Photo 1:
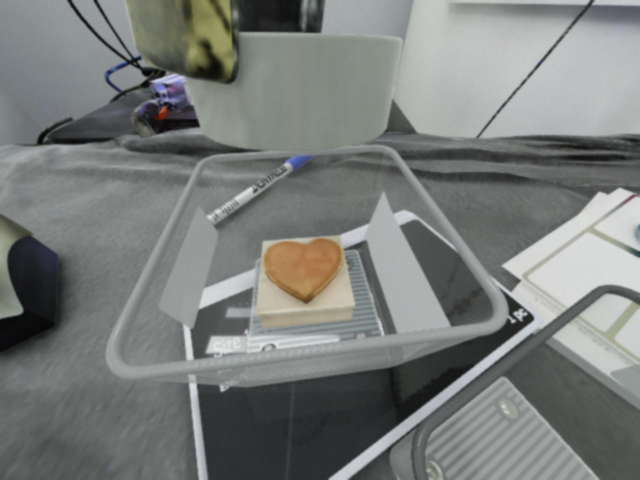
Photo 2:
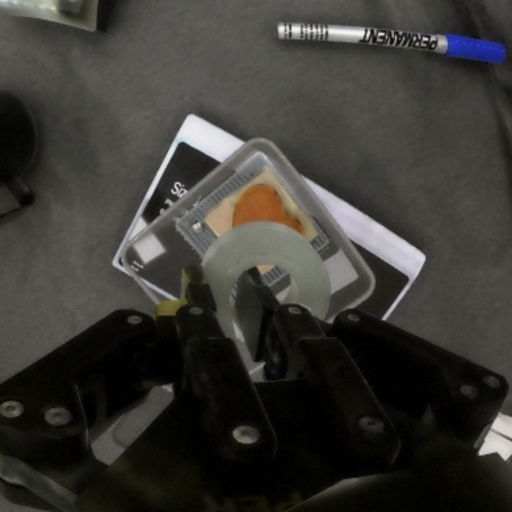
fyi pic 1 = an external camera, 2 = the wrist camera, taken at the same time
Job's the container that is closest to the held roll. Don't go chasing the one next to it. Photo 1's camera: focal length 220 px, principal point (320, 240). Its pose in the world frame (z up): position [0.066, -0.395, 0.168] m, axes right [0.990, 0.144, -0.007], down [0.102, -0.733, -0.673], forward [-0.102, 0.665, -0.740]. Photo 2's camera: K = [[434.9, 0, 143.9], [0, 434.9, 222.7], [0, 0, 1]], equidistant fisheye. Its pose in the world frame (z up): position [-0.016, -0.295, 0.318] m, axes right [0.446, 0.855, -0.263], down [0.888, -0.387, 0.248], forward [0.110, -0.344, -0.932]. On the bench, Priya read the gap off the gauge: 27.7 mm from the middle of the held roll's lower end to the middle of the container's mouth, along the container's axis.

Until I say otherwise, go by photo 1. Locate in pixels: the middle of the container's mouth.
(306, 209)
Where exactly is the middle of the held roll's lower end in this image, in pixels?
(296, 121)
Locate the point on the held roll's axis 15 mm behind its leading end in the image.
(293, 58)
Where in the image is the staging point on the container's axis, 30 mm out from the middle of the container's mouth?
(300, 124)
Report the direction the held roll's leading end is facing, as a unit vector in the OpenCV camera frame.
[-0.01, 0.76, 0.65]
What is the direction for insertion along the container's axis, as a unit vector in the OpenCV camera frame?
[0.01, 0.67, 0.74]
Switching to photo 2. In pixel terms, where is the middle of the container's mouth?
(247, 272)
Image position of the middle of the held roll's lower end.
(260, 282)
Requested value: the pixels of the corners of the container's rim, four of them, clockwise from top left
(117, 256), (261, 135), (377, 287), (231, 383)
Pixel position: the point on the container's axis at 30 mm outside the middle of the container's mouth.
(244, 297)
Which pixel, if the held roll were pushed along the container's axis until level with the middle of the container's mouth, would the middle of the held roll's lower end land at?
(260, 261)
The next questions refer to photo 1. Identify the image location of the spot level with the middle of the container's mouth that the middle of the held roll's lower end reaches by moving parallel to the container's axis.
(302, 195)
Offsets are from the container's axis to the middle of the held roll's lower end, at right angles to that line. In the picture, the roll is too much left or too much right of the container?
Too much left
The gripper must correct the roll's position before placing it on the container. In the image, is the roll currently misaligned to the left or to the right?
To the left
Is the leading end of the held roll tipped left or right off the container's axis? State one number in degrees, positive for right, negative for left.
-2
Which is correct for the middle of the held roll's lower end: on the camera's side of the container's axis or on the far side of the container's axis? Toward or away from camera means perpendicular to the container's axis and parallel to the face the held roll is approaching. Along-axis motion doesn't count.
far side
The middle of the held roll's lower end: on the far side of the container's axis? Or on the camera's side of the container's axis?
far side
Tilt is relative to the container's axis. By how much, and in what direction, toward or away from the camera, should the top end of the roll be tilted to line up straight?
7° toward the camera
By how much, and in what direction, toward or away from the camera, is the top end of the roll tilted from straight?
7° away from the camera
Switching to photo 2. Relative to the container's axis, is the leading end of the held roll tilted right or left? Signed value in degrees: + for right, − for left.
-6
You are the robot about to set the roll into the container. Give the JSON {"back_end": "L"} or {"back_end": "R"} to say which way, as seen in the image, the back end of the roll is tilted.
{"back_end": "R"}
